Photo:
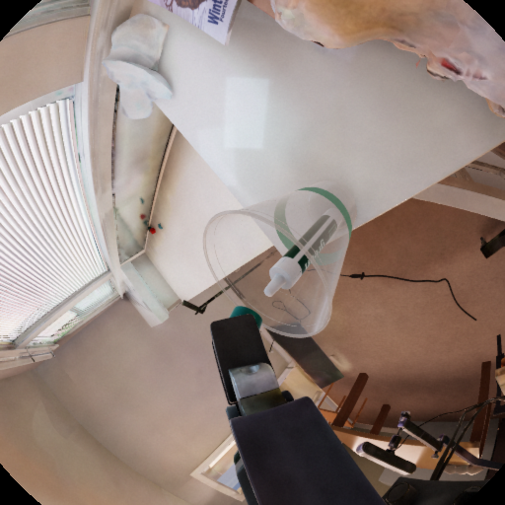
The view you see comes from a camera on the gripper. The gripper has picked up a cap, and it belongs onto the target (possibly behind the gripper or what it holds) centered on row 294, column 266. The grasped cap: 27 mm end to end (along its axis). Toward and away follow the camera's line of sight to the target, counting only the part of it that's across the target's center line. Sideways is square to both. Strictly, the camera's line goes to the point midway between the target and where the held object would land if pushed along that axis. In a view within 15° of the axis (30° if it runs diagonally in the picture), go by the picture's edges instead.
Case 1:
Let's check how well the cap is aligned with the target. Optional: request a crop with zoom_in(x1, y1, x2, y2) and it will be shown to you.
zoom_in(200, 250, 300, 350)
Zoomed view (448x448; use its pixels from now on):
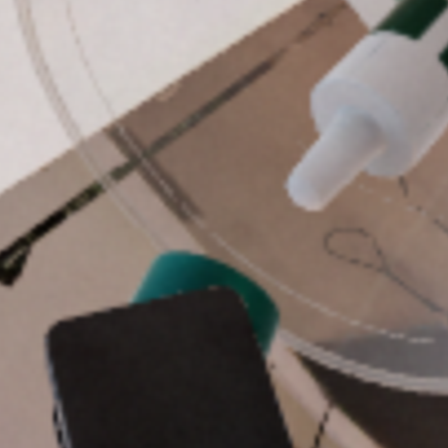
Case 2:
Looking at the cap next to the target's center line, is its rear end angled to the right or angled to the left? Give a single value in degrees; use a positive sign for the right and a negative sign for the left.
+18
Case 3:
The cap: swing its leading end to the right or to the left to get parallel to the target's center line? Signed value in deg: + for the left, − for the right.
-18
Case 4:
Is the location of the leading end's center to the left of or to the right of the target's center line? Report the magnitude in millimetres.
0 mm
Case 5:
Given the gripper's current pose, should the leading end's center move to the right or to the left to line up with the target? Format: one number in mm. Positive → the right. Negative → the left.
0
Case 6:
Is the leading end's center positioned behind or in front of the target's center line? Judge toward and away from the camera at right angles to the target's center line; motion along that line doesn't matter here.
In front
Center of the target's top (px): (297,200)
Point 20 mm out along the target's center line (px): (202,301)
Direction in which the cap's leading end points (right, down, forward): [0.35, -0.69, 0.63]
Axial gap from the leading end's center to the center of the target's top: 19 mm
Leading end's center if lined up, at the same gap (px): (208,294)
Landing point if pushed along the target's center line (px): (306,194)
